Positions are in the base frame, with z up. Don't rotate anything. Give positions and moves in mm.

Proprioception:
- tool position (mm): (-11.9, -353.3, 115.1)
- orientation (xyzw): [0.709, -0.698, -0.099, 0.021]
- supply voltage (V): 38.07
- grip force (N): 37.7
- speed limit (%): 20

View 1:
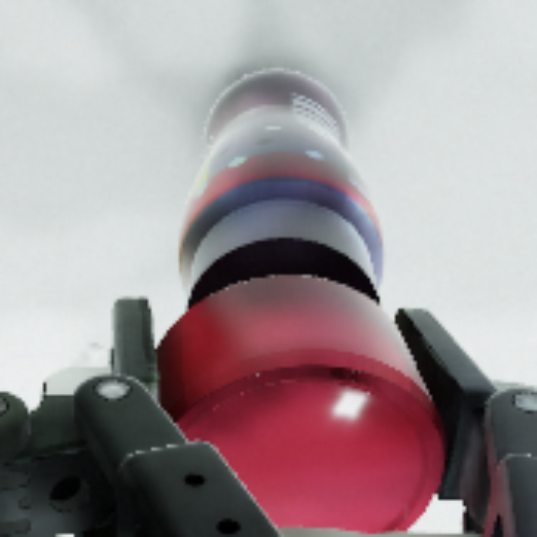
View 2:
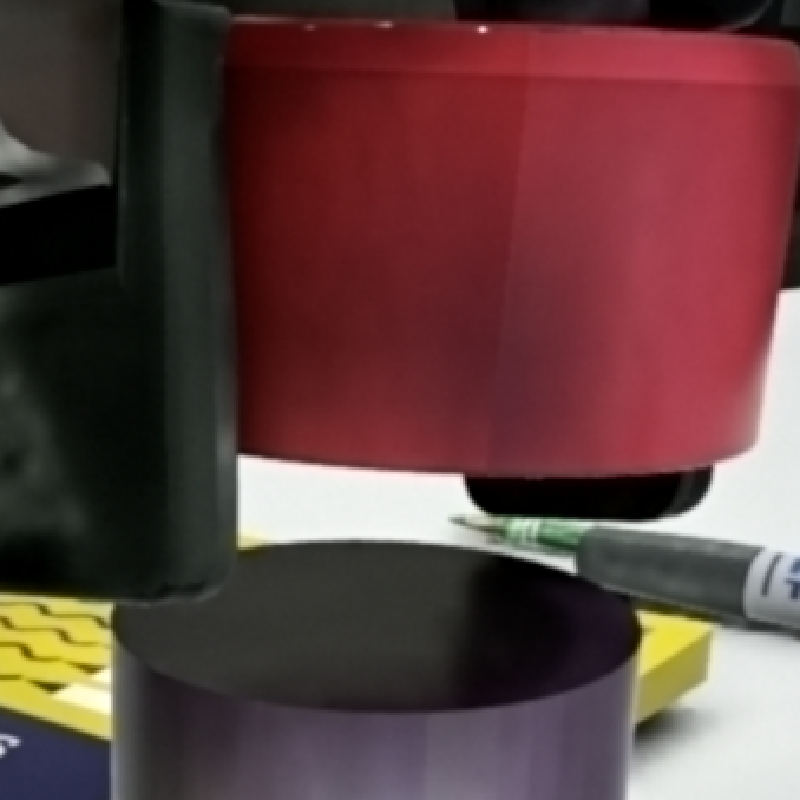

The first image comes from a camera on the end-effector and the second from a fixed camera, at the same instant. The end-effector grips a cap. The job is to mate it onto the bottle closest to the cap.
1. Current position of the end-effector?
(-11.9, -353.3, 115.1)
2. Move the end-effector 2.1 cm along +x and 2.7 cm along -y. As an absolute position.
(9.1, -380.3, 115.1)
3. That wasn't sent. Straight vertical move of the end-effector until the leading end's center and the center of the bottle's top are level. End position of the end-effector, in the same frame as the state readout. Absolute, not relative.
(-11.9, -353.3, 98.4)
